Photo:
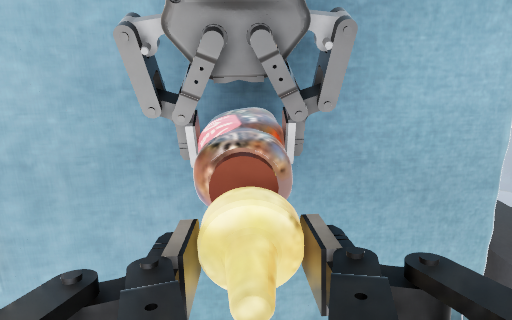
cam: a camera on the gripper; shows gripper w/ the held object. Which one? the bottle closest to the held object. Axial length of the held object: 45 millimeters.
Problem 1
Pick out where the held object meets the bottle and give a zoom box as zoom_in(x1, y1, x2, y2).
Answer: zoom_in(130, 90, 360, 320)
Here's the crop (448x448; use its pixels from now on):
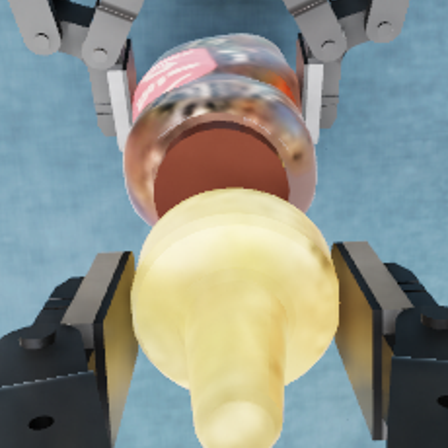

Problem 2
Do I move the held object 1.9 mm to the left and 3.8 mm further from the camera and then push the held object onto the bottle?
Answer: No. That move goes the wrong way. Move the held object 1.9 mm to the left and 3.8 mm nearer to the camera. Then guide it straight on.

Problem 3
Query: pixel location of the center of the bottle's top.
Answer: (221, 194)

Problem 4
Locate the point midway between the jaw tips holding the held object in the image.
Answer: (235, 302)

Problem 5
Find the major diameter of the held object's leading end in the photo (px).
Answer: 194

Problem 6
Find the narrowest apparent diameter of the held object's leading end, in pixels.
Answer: 174

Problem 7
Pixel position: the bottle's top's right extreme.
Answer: (289, 190)

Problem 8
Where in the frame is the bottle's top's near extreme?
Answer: (217, 128)

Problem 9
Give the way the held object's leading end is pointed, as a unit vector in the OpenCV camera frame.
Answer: [-0.03, -0.29, 0.96]

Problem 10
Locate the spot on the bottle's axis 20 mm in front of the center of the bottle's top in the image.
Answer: (222, 224)

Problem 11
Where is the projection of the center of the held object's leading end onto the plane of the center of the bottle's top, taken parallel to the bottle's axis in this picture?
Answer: (229, 207)

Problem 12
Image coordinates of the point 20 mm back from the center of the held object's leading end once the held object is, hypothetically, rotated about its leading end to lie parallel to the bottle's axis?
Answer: (238, 327)
